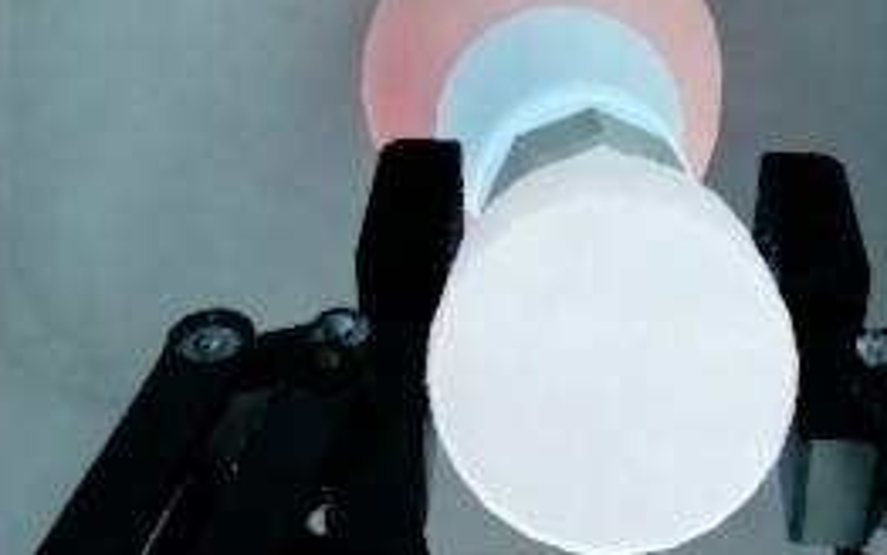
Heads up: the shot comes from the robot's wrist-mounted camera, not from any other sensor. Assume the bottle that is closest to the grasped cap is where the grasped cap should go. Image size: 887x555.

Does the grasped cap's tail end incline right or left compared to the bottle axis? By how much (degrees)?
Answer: 4° left

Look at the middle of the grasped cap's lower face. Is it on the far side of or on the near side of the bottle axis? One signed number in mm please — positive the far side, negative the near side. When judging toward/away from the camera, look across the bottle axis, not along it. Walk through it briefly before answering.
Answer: Leading end at [608, 318], bottle at [598, 245]
Gap along the axis ≈ 23.6 mm
Pushed straight on, it lands at [583, 241]
Its miss has a component of 8.6 px to the near side
Scale that way ≈ 9.1 px/mm
Offset = 8.6 / 9.1 = 0.9 mm
Answer: -0.9

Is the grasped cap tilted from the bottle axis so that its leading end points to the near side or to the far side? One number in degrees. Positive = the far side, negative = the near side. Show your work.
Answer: Leading end at [608, 318]
10 mm back along its center line: [610, 351]
If it were straight, that would be at [621, 360]
The difference has a component of 11.9 px to the near side
At about 11.52 px/mm, that's 11.9 / 11.52 = 1.0 mm
Its tail end leans asin(1.0 / 10) = 6° that way, so its leading end points to the far side
Answer: 6

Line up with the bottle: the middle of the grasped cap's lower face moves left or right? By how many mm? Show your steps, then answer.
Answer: Leading end at [608, 318], bottle at [598, 245]
Gap along the axis ≈ 23.6 mm
Pushed straight on, it lands at [583, 241]
Its miss has a component of 12.7 px left
Scale that way ≈ 9.34 px/mm
Offset = 12.7 / 9.34 = 1.4 mm
Answer: 1.4 mm right

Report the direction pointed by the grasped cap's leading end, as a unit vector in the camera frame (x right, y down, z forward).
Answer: [0.03, 0.01, 1.00]

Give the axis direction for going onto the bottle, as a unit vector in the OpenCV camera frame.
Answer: [-0.06, -0.07, 1.00]

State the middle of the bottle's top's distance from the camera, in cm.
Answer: 16.0 cm
